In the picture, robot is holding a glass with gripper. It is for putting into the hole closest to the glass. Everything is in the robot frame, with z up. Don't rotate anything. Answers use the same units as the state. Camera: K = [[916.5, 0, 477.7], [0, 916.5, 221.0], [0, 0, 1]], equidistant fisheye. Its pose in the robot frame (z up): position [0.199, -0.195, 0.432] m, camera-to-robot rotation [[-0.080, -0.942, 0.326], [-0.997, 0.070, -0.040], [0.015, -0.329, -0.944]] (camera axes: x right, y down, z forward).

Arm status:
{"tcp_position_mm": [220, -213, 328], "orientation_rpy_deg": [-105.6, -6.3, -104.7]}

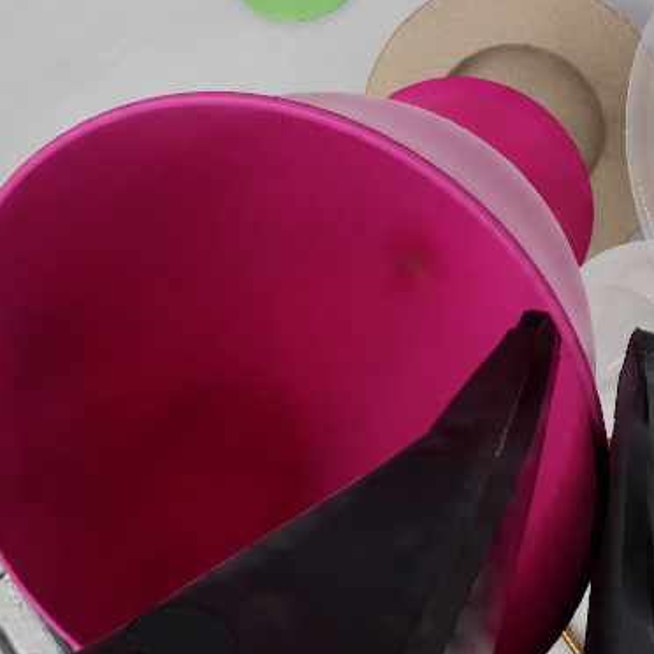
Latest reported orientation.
[-105.6, -6.3, -104.7]
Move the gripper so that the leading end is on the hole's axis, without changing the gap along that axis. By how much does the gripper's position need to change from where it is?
[-1, -2, 0]
